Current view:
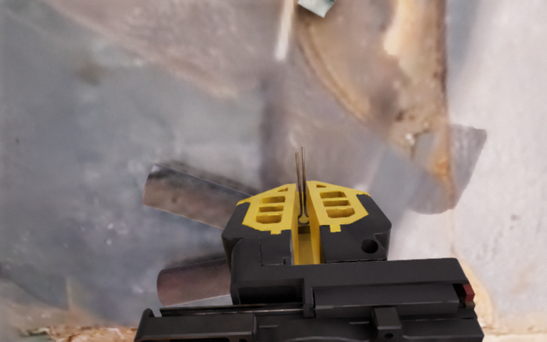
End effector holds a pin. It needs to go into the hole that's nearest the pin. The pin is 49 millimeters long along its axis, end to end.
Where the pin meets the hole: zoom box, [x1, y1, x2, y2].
[260, 160, 360, 260]
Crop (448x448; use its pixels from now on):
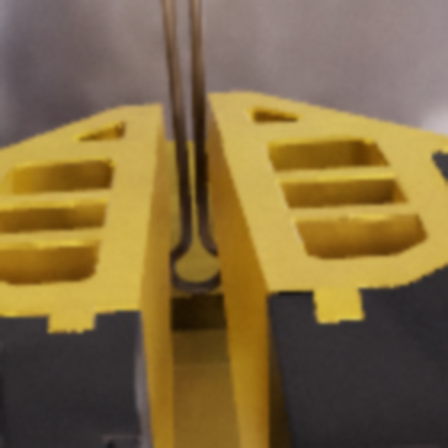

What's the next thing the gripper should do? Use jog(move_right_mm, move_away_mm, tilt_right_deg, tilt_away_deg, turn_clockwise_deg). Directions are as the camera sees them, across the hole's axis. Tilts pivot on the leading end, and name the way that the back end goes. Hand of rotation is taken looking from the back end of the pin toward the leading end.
jog(1.7, -0.4, 0, -9, 0)
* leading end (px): (199, 292)
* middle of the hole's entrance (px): (214, 311)
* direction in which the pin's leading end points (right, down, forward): [0.09, 0.84, 0.54]
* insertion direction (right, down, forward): [0.09, 0.75, 0.66]
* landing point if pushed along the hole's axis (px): (200, 308)
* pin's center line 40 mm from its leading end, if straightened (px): (185, 46)
